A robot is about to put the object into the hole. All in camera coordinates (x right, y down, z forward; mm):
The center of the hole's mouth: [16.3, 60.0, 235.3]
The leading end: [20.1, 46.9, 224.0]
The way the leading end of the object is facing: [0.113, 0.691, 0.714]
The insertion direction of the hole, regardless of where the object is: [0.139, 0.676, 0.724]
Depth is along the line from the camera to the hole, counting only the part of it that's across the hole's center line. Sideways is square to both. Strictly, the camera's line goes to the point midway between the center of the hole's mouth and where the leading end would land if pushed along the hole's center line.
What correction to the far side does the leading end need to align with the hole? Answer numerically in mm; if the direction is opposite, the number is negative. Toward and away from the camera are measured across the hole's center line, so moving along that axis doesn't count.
-1
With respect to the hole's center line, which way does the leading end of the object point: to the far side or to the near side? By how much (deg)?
1° to the near side
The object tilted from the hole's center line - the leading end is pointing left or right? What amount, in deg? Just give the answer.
2° left
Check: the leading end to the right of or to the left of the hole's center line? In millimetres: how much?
6 mm right
